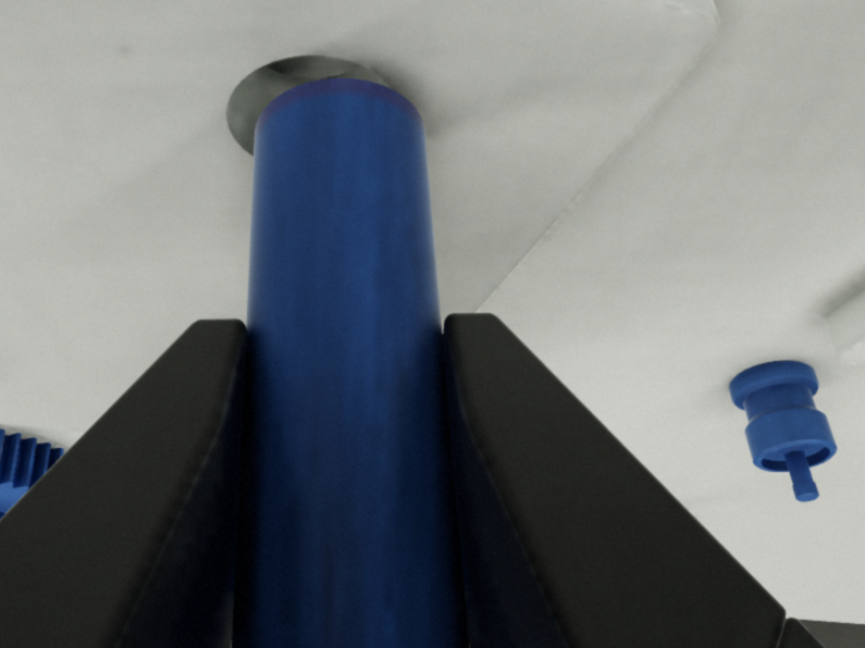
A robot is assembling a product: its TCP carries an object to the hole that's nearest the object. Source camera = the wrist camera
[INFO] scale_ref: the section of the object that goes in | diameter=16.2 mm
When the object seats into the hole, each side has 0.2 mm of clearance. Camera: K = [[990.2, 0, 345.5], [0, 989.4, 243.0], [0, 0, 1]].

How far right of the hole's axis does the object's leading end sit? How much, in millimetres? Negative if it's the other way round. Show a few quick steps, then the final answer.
Leading end at x=339, y=133, hole at x=313, y=118
Gap along the axis ≈ 3.5 mm
Pushed straight in, it lands at x=339, y=106
Its miss has a component of 26.2 px right
Scale that way ≈ 10.2 px/mm
Offset = 26.2 / 10.2 = 2.6 mm
Answer: 2.6

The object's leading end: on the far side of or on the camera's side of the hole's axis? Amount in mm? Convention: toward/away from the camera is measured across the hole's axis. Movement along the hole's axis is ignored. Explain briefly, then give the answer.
Leading end at x=339, y=133, hole at x=313, y=118
Gap along the axis ≈ 3.5 mm
Pushed straight in, it lands at x=339, y=106
Its miss has a component of 11.7 px towards the camera
Scale that way ≈ 6.92 px/mm
Offset = 11.7 / 6.92 = 1.7 mm
Answer: Camera's side, 1.7 mm

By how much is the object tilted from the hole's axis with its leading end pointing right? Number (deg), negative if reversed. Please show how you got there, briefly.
Leading end at x=339, y=133
30 mm back along its center line: x=346, y=425
If it were straight, that would be at x=348, y=424
The difference has a component of 2.0 px left
At about 12.8 px/mm, that's 2.0 / 12.8 = 0.2 mm
Its rear end leans asin(0.2 / 30) = 0° that way
Answer: 0

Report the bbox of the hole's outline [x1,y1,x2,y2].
[226, 57, 398, 171]

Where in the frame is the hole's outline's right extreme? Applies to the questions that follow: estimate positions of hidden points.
x=398, y=117

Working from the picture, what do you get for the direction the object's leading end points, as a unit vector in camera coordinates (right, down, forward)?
[-0.02, -0.82, 0.57]

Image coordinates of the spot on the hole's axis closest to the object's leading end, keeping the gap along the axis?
x=313, y=145
